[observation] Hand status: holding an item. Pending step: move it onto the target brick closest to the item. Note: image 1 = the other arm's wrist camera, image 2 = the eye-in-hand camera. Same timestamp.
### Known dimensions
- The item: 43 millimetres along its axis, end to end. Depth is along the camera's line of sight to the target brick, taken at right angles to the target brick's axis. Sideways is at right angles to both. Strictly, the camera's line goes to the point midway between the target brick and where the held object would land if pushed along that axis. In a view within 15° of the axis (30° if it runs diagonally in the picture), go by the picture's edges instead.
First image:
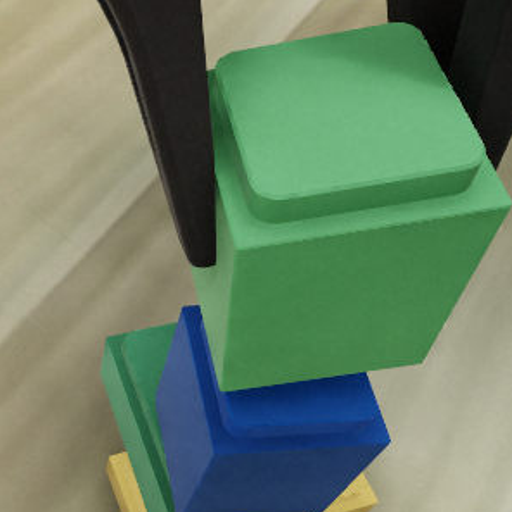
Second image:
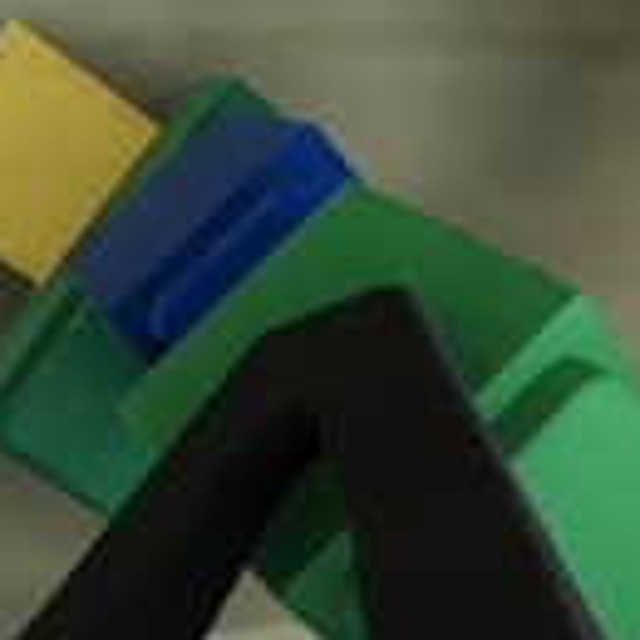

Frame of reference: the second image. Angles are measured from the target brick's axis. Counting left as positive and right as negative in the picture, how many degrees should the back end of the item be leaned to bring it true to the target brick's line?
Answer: 7°

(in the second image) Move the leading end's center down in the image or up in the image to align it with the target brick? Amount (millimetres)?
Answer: Up, 4.0 mm

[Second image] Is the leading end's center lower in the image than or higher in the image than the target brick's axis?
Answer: Lower

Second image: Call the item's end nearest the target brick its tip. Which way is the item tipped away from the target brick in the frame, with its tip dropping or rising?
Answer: rising
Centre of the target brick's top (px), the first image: (289,357)
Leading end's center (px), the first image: (294,299)
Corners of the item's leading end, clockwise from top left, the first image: (184,242), (361,213), (422,365), (220,394)
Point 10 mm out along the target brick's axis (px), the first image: (306,326)
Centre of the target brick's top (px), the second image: (312,325)
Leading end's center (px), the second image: (321,388)
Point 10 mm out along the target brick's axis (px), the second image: (342,345)
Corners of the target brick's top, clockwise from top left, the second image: (145,325), (325,155), (464,326), (300,486)
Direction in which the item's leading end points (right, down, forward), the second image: [-0.50, -0.40, 0.77]
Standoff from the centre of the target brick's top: 11.3 mm
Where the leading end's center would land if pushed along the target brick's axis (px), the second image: (287,362)
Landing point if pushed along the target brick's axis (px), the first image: (275,335)

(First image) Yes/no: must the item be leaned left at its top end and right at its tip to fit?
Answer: no

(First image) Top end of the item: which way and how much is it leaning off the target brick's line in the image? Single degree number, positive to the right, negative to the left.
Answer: -7°
